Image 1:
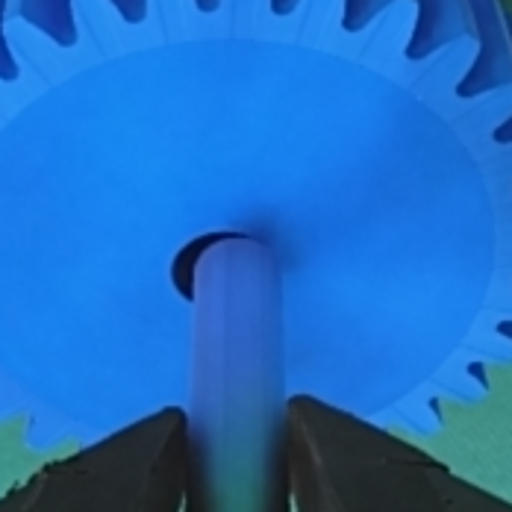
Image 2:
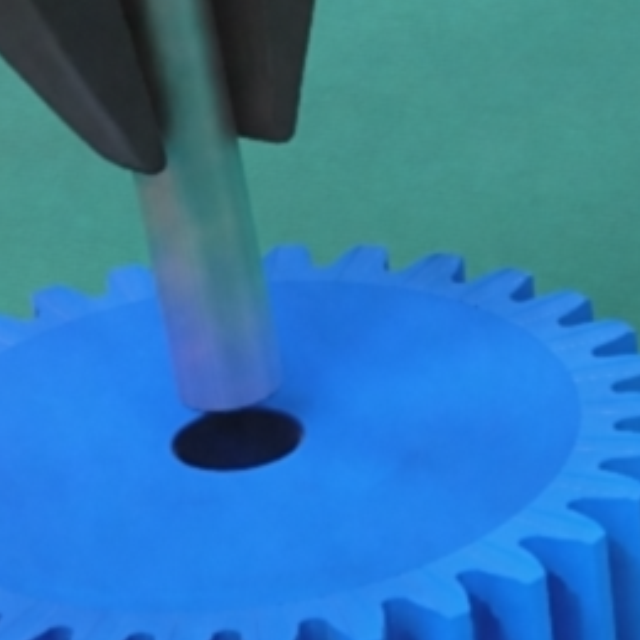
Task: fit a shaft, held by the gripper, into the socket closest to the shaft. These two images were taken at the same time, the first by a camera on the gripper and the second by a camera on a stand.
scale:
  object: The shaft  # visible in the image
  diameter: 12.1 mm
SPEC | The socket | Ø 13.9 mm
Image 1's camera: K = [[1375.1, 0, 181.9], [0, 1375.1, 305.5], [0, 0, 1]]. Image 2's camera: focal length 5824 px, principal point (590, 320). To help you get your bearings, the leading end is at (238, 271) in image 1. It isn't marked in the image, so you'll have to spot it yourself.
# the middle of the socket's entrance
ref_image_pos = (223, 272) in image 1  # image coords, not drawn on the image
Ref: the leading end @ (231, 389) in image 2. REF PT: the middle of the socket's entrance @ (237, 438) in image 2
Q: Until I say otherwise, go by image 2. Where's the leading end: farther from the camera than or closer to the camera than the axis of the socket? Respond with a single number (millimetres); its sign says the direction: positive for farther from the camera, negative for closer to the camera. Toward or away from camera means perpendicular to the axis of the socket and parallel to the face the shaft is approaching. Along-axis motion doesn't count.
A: 4.1

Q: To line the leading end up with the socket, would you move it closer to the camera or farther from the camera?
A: Closer

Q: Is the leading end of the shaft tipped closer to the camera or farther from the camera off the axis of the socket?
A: Closer

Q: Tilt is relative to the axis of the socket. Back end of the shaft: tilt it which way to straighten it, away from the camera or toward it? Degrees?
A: Toward the camera, 3°

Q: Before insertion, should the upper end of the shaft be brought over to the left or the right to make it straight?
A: right

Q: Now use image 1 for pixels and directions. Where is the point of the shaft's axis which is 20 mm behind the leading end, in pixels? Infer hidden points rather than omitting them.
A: (237, 366)

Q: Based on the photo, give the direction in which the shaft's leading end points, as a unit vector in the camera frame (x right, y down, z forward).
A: [0.03, -0.62, 0.79]

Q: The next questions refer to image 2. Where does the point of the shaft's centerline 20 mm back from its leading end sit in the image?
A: (199, 227)

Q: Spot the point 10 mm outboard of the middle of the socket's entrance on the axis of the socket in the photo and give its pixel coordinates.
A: (227, 359)

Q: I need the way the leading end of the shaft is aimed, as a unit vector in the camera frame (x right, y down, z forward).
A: [0.15, 0.90, 0.41]

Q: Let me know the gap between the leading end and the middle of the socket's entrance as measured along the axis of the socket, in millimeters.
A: 4.0

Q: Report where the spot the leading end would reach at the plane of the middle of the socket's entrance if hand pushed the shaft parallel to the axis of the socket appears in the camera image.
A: (235, 421)

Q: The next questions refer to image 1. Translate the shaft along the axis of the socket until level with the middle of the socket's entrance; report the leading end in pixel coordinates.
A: (237, 252)

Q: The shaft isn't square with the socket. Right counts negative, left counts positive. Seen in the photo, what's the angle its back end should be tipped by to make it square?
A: -2°

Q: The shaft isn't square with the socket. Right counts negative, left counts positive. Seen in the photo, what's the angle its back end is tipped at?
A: 2°
